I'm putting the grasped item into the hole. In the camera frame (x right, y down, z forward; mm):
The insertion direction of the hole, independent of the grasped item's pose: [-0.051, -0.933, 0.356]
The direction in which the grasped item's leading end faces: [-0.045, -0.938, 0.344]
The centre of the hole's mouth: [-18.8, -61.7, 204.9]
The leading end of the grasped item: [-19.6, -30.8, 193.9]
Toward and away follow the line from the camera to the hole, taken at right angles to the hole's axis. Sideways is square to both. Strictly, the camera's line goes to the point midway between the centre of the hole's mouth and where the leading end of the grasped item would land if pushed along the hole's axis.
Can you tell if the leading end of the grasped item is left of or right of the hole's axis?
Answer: Left
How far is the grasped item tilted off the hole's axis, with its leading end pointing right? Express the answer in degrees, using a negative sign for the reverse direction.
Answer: 0
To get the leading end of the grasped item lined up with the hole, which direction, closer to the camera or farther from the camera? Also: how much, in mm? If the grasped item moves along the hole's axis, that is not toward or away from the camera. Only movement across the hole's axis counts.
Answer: 0.9 mm closer
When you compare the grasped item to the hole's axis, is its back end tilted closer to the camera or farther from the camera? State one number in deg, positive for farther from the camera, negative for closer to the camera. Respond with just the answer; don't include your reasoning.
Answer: 1
